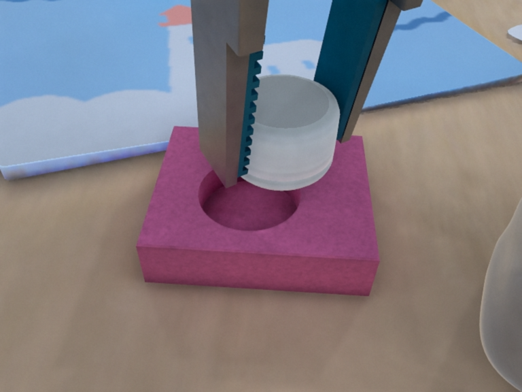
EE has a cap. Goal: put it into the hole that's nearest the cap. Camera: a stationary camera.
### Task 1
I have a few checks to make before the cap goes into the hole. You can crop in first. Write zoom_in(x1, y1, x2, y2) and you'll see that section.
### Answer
zoom_in(140, 70, 390, 320)
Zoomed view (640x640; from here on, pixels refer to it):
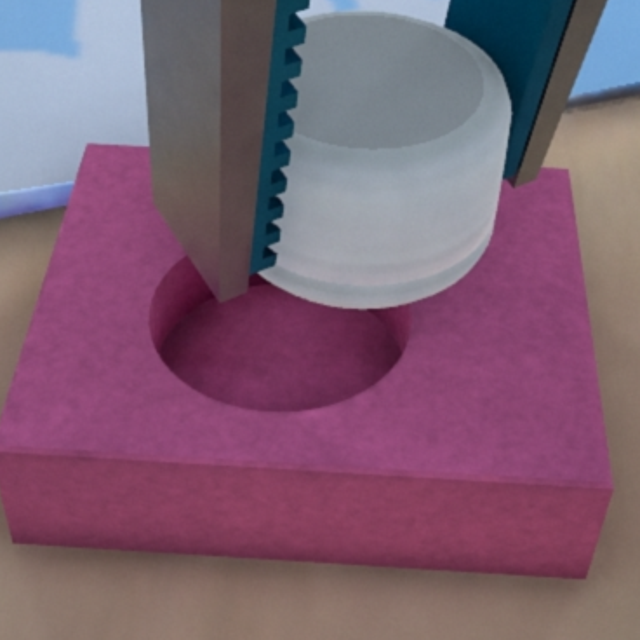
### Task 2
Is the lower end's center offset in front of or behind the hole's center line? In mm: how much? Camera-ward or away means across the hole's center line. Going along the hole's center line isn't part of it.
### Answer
1.1 mm in front
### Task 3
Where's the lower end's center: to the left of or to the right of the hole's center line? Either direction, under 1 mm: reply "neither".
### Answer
Right
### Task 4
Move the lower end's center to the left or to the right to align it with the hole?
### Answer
Left
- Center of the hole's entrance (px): (280, 313)
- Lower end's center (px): (357, 226)
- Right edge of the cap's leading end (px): (485, 230)
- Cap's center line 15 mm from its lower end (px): (363, 127)
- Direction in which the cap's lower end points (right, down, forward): [-0.02, 0.70, 0.71]
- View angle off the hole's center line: 45.8 degrees
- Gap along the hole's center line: 16.3 mm
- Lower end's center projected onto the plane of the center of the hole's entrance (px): (351, 320)
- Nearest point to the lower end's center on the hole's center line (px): (280, 218)
